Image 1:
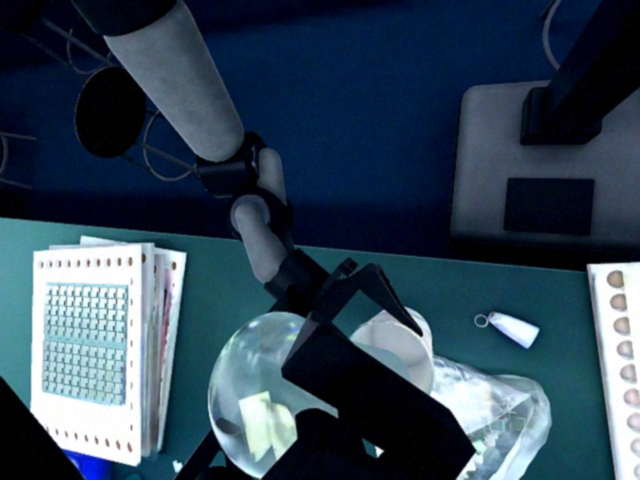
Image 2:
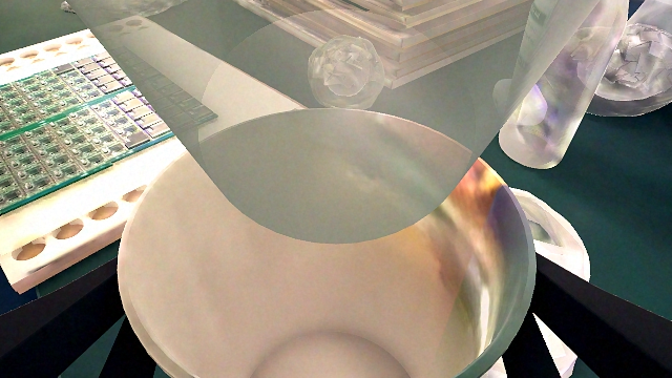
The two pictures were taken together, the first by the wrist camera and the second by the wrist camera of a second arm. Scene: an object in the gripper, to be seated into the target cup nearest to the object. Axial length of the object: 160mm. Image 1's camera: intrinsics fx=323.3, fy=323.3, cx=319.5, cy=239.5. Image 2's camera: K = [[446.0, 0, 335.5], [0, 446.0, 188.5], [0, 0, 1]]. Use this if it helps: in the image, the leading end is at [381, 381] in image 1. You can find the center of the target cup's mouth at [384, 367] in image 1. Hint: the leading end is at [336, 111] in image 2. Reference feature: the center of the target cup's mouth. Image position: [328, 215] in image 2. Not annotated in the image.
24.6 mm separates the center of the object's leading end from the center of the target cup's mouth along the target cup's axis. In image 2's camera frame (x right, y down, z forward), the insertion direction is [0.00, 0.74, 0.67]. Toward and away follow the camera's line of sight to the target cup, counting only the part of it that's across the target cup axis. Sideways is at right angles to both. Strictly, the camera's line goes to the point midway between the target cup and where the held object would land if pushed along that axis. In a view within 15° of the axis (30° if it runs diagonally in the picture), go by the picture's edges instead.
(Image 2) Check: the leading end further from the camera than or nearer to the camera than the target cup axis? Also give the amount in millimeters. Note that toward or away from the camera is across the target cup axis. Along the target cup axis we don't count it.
further, 3.2 mm
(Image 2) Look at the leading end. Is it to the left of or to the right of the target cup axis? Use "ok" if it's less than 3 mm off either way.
ok
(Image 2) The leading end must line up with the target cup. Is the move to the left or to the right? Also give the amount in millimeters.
left, 1.8 mm
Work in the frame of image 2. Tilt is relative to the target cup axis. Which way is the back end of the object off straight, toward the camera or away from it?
Toward the camera, by 23°.
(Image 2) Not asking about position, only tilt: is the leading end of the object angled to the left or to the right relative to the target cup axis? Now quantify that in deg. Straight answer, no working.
right, 1°
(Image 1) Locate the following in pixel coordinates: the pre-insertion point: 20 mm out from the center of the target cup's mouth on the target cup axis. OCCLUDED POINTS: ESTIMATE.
[380, 375]
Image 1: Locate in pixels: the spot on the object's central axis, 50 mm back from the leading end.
[351, 383]
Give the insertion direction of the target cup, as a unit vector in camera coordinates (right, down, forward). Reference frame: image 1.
[0.34, 0.04, 0.94]
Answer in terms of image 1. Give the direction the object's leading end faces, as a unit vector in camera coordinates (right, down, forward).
[0.59, 0.30, 0.75]
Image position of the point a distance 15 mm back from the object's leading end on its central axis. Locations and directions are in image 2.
[335, 57]
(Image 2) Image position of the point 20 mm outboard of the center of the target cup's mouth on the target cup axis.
[327, 141]
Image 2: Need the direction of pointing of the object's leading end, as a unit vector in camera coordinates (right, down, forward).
[0.01, 0.41, 0.91]
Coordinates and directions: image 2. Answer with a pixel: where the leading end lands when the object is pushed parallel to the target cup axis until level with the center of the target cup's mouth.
[336, 205]
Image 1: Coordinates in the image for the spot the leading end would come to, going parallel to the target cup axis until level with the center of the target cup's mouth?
[385, 371]
